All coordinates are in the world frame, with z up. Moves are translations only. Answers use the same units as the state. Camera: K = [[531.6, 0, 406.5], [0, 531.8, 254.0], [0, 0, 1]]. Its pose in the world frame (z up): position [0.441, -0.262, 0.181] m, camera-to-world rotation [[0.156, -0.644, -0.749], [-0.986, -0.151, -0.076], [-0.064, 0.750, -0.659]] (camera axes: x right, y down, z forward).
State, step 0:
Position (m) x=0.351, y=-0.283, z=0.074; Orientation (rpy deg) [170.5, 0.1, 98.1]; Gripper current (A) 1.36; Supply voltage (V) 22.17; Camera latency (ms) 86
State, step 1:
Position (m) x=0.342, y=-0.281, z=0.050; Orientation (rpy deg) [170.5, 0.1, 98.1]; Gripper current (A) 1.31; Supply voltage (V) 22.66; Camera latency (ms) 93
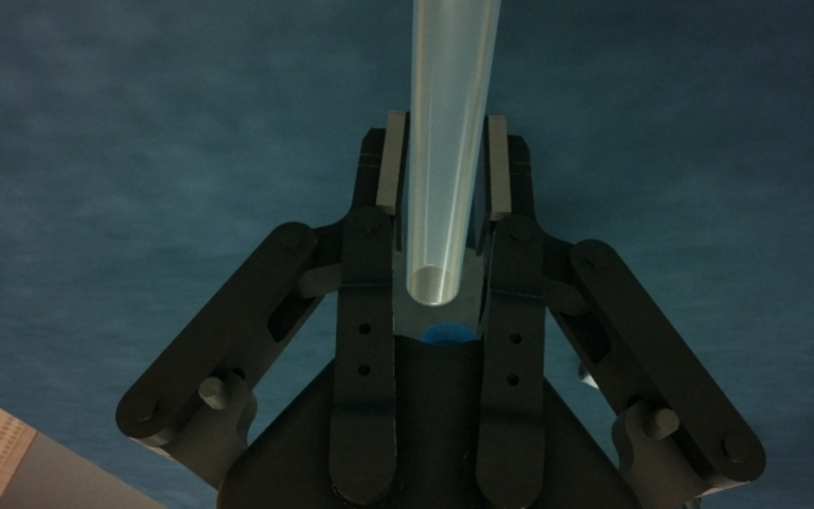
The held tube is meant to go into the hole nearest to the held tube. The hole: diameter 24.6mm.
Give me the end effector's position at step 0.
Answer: x=0.351, y=-0.283, z=0.074
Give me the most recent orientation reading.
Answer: [170.5, 0.1, 98.1]
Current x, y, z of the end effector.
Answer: x=0.342, y=-0.281, z=0.050
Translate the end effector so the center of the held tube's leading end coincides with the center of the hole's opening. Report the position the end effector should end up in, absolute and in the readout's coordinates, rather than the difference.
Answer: x=0.322, y=-0.293, z=0.066
